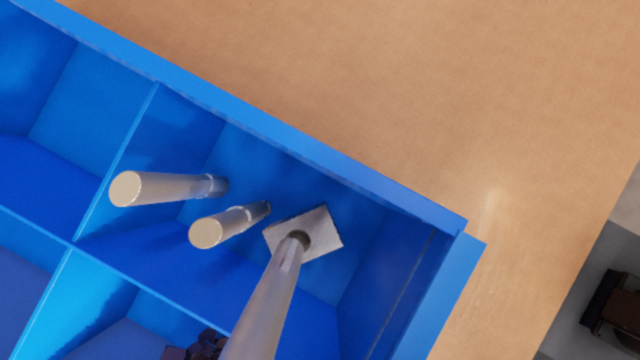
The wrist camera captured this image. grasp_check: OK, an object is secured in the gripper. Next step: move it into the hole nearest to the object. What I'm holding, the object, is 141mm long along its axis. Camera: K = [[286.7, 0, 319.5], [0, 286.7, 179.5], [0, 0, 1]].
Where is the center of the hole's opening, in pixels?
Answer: (297, 242)

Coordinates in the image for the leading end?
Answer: (290, 248)

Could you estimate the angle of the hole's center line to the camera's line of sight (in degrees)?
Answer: 13°

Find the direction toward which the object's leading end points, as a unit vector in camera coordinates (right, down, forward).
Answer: [0.06, -0.18, 0.98]

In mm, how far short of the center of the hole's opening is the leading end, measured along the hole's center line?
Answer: Hard to tell when looking along the axis: about 4 to 28 mm. A side view would settle it.

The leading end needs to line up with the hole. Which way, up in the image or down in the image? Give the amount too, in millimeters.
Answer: Down, 0.4 mm

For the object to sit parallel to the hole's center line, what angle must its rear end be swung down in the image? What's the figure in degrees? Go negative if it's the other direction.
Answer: -11

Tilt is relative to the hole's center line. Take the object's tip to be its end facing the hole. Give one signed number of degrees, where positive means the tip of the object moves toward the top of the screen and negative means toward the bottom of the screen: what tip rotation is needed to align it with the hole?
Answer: -11

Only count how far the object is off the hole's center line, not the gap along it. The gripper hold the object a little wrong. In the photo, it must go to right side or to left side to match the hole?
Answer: Right side

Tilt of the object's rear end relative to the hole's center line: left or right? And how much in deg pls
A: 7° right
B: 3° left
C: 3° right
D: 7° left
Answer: B

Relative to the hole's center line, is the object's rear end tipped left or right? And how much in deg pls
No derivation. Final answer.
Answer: Left, 3°
